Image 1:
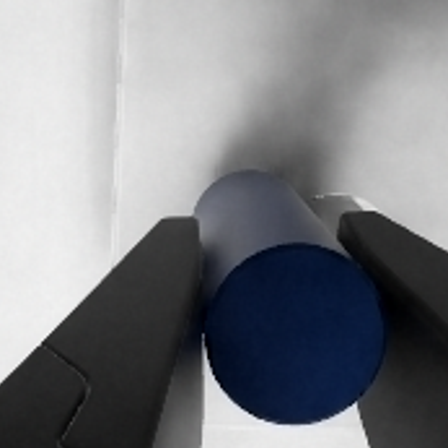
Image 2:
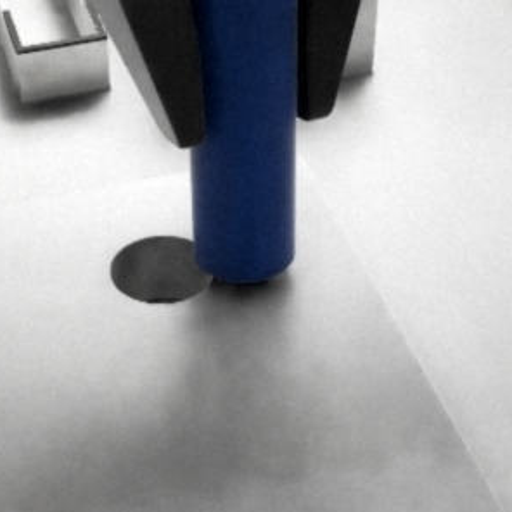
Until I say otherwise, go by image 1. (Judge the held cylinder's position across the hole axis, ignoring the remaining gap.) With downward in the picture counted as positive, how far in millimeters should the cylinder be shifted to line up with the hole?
+4.1 mm
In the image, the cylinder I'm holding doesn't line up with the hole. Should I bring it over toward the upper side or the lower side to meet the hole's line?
lower
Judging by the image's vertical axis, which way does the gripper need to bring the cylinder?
Down
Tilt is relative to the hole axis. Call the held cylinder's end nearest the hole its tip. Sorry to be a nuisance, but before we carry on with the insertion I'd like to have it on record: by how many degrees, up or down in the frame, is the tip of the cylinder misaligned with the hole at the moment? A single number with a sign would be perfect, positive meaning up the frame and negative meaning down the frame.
+4.6°
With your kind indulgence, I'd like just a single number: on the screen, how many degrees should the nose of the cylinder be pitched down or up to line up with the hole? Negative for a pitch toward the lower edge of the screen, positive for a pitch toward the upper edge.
-4.6°
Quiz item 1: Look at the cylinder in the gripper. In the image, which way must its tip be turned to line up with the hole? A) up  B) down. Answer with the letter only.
B
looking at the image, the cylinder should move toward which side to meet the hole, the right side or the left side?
the right side
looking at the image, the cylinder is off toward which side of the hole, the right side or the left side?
the left side
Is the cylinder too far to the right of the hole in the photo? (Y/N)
N
